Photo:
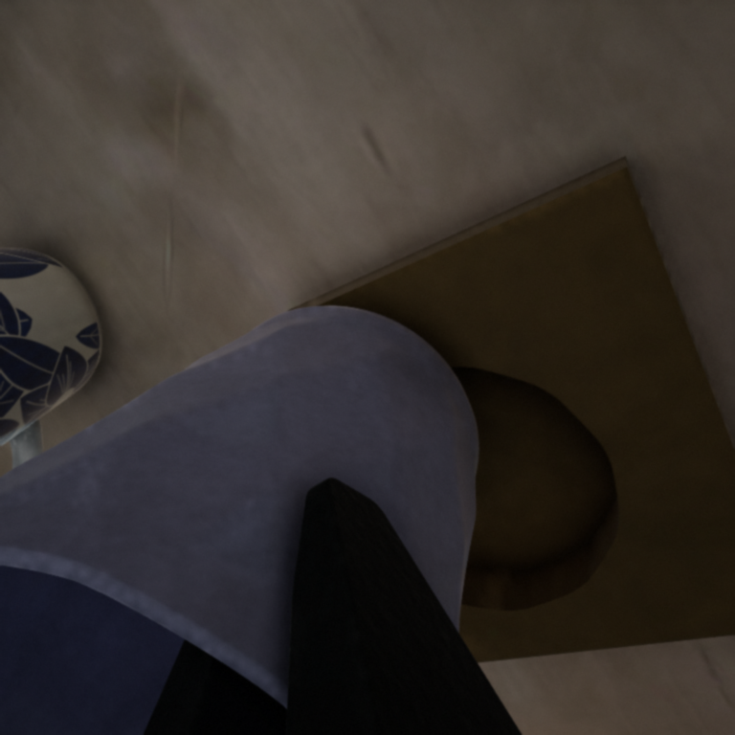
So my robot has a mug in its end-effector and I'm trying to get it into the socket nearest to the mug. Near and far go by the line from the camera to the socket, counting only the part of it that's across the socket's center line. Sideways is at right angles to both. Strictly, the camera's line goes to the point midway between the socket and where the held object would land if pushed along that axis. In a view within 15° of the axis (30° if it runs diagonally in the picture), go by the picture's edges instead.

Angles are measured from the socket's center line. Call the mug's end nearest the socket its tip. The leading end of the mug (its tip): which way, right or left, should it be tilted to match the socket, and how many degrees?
Right, 5°
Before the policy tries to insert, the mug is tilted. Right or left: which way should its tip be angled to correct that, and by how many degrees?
Right, 5 degrees
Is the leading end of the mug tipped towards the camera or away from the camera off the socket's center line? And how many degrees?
Towards, 1°
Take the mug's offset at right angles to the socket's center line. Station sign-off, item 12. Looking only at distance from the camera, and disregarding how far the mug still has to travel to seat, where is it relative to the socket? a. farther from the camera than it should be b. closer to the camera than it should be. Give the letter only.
b
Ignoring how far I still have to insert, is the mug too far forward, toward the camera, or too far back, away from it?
It's too far forward.
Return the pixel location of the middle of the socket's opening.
(471, 496)
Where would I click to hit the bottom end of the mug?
(346, 427)
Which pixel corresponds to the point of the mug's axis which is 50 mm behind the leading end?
(266, 553)
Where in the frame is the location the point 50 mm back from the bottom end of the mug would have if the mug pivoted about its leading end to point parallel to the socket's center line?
(249, 537)
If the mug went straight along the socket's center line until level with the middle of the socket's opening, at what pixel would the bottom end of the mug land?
(354, 418)
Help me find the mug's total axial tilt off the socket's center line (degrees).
5°
